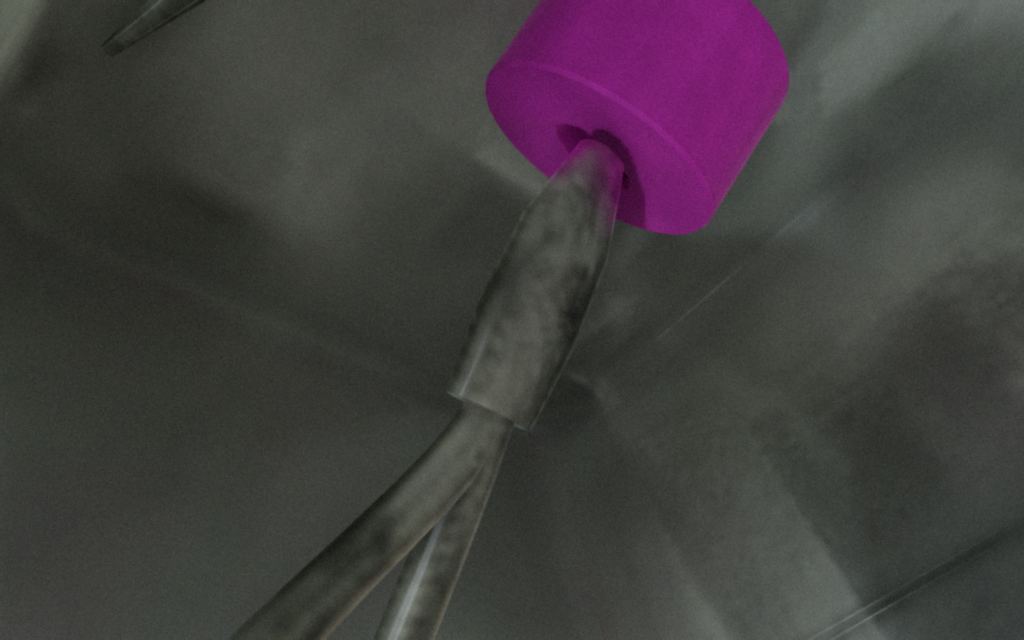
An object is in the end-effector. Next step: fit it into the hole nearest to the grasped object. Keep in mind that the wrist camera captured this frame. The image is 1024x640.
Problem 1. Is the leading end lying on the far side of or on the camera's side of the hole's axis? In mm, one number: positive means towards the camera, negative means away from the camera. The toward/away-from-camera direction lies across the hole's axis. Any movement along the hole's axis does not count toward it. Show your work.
Leading end at (602, 155), hole at (593, 158)
Gap along the axis ≈ 2.9 mm
Pushed straight in, it lands at (614, 136)
Its miss has a component of 29.7 px towards the camera
Scale that way ≈ 3.1 px/mm
Offset = 29.7 / 3.1 = 9.6 mm
So: 9.6
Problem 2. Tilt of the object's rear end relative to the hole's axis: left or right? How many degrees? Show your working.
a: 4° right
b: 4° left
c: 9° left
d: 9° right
Leading end at (602, 155)
50 mm back along its center line: (433, 541)
If it were straight, that would be at (372, 505)
The difference has a component of 69.8 px right
At about 8.89 px/mm, that's 69.8 / 8.89 = 7.9 mm
Its rear end leans asin(7.9 / 50) = 9° that way, so its leading end points left
So: d
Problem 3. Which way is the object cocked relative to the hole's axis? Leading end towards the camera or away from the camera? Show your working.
If it were straight, the object would be seen about 67° from end-on
It's seen about 65° from end-on
Its rear end leans 67 - 65 = 2° towards the camera, so its leading end points away from the camera
So: away
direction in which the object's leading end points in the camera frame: [0.40, -0.90, 0.19]
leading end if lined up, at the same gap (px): (581, 174)
